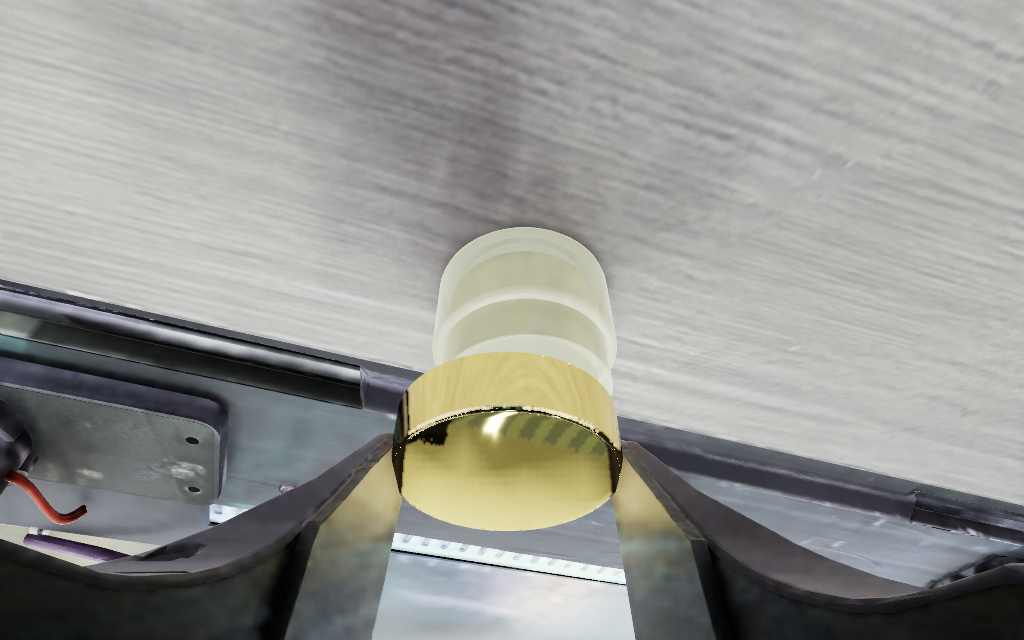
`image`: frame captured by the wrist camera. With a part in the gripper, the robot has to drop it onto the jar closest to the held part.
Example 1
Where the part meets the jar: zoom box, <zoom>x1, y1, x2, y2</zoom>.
<zoom>360, 220, 700, 560</zoom>
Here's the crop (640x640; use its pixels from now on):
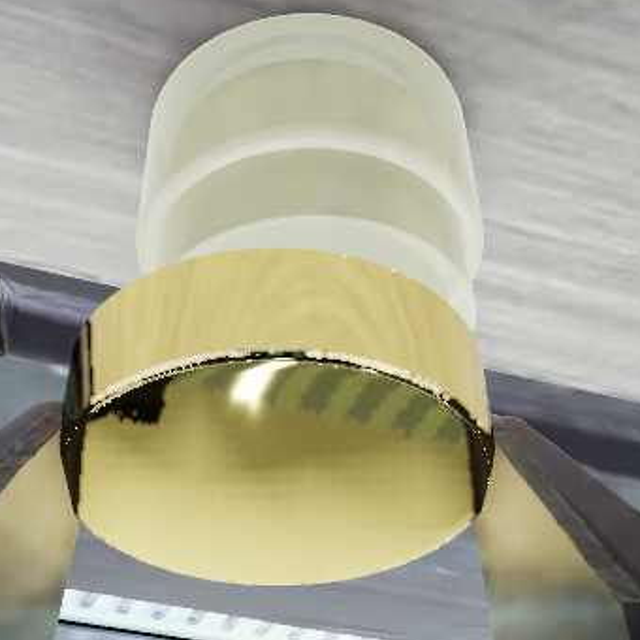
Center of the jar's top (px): (311, 328)
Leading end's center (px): (276, 384)
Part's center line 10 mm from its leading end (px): (276, 448)
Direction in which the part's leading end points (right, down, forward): [0.00, -0.70, 0.71]
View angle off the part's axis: 55°
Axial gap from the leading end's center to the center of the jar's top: 12.7 mm
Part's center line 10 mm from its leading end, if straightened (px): (276, 448)
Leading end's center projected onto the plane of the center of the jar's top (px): (277, 310)
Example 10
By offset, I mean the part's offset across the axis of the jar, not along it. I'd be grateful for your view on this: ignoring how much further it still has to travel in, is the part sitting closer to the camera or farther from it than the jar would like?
closer
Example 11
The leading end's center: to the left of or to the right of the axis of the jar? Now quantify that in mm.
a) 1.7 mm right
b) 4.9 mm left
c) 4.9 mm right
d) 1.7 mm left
b
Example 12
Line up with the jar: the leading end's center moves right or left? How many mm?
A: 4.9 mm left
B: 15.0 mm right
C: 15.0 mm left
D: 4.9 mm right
D
